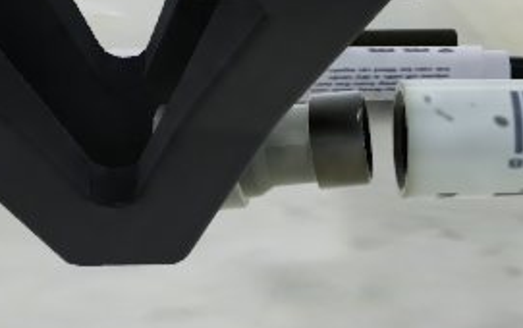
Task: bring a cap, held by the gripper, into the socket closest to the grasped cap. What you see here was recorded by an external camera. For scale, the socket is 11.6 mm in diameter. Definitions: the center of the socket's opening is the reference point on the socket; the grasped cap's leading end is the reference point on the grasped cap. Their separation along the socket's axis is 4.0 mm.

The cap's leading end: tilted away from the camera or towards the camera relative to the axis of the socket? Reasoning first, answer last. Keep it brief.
If it were straight, the cap would be seen about 83° from end-on
It's seen about 95° from end-on
Its back end leans 95 - 83 = 12° away from the camera, so its leading end points towards the camera
So: towards
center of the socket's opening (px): [400, 140]
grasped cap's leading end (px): [367, 137]
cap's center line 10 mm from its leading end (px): [284, 146]
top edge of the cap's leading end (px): [362, 89]
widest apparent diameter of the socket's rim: 99 px
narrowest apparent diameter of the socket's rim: 14 px
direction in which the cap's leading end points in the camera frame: [0.99, -0.10, 0.02]
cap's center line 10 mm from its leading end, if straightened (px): [283, 139]
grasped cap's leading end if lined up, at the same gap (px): [367, 140]
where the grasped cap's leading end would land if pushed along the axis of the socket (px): [400, 137]
